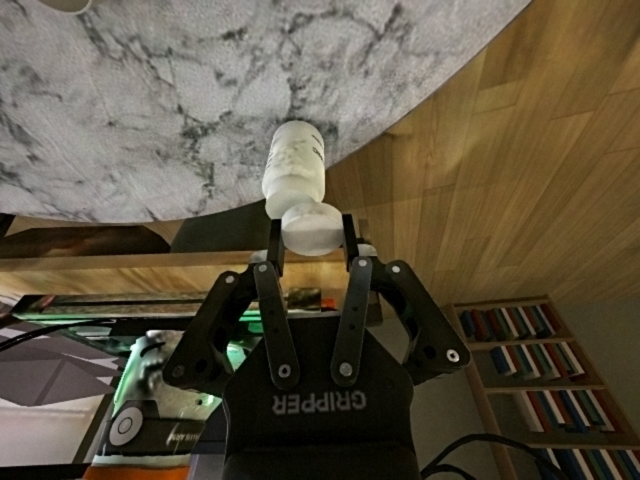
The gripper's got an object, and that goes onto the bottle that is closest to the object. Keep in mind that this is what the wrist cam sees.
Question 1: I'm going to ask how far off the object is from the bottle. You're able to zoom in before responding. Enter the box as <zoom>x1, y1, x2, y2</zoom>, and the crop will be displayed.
<zoom>220, 130, 380, 290</zoom>
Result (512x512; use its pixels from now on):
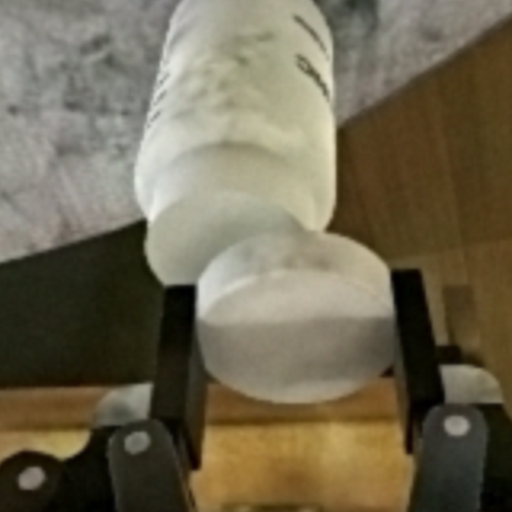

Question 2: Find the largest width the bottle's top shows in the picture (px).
169 px

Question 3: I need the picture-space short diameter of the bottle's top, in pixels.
119 px

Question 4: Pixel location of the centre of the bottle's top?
(230, 256)

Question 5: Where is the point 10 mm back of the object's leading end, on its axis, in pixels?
(297, 336)

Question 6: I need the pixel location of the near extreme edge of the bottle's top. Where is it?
(231, 190)

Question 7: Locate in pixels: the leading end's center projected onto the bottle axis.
(226, 295)

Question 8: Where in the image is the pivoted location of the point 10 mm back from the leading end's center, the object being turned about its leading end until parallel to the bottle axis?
(296, 336)

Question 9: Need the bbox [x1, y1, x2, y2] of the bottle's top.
[145, 191, 313, 311]

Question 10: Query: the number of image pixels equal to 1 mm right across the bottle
4.2

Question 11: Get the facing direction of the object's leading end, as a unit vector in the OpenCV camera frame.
[-0.03, -0.78, 0.62]

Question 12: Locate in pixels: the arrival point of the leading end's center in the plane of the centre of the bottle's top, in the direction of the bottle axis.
(297, 264)

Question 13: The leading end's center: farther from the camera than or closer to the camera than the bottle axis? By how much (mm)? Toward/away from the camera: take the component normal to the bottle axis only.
farther, 1 mm

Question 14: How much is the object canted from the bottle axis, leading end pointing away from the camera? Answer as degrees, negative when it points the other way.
0.4

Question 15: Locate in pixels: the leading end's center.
(297, 303)

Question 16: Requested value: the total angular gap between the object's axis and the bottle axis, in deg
1.4 degrees
